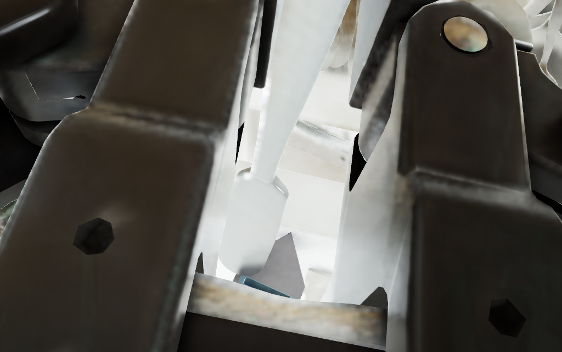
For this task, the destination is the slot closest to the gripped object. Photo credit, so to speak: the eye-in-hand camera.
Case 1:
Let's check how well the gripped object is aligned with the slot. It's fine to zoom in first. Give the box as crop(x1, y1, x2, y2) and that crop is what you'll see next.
crop(140, 162, 330, 352)
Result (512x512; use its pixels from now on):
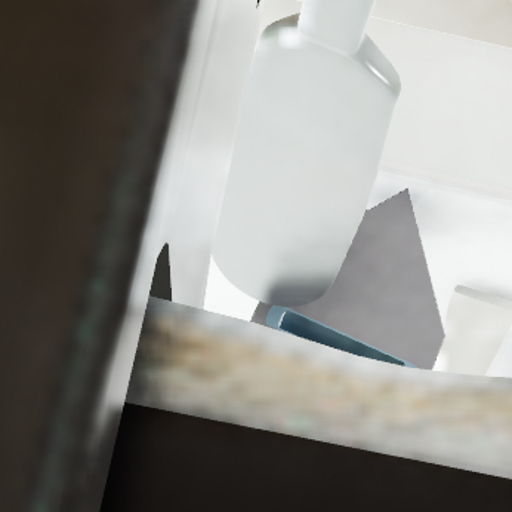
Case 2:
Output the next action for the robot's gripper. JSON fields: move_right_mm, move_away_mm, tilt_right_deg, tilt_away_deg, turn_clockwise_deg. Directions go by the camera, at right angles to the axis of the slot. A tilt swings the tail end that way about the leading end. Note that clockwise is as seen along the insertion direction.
{"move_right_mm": 18.0, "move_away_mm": -0.3, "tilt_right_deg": 0, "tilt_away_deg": -1, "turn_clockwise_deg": 2}
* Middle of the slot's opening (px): (341, 345)
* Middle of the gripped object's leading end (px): (258, 298)
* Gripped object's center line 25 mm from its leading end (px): (273, 252)
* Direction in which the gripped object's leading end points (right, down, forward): [-0.18, 0.49, 0.85]
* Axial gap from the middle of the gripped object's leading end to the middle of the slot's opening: 5.8 mm
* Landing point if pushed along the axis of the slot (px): (255, 307)
